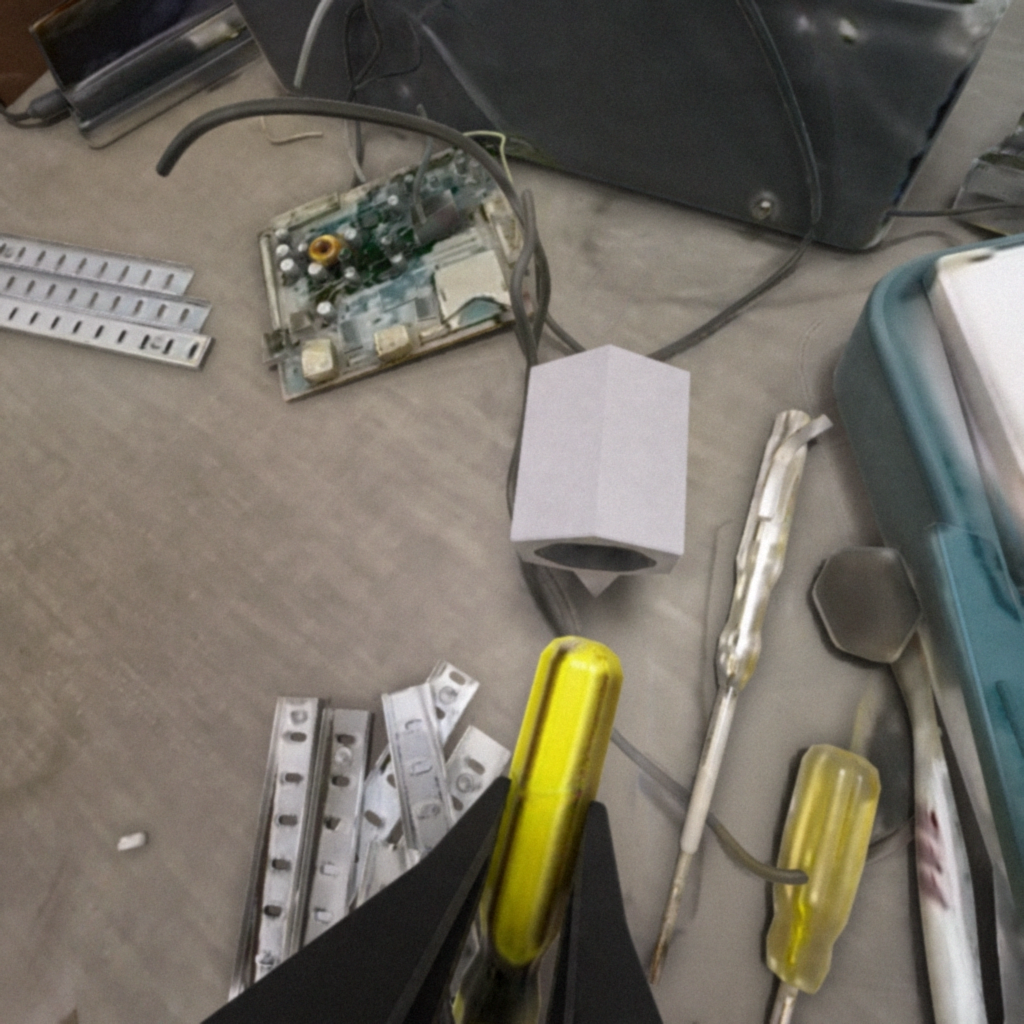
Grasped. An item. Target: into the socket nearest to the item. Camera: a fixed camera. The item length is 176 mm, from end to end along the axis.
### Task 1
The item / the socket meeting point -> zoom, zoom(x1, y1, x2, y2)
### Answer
zoom(260, 434, 850, 1024)
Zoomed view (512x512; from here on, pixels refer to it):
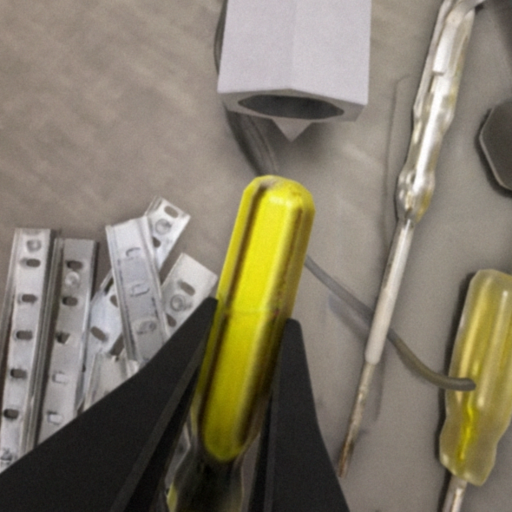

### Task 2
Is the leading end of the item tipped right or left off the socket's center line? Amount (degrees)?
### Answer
Right, 8.7°

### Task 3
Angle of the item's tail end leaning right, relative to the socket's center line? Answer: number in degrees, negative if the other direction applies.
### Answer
-8.7

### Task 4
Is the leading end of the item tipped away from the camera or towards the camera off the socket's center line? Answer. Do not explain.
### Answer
Towards

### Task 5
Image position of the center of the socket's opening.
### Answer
[290, 108]

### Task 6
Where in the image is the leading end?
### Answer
[284, 178]

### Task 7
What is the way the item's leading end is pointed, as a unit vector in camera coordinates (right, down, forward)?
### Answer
[0.24, -0.97, 0.07]

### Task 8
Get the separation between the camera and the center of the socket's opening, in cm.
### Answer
14.1 cm

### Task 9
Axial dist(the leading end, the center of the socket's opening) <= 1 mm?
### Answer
No

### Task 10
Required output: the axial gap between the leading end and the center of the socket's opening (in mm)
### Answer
19.4 mm

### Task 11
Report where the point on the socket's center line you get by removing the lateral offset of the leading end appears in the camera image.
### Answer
[284, 179]

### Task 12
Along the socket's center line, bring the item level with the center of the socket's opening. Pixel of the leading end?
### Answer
[289, 107]

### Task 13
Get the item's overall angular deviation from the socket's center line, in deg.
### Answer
14.0°
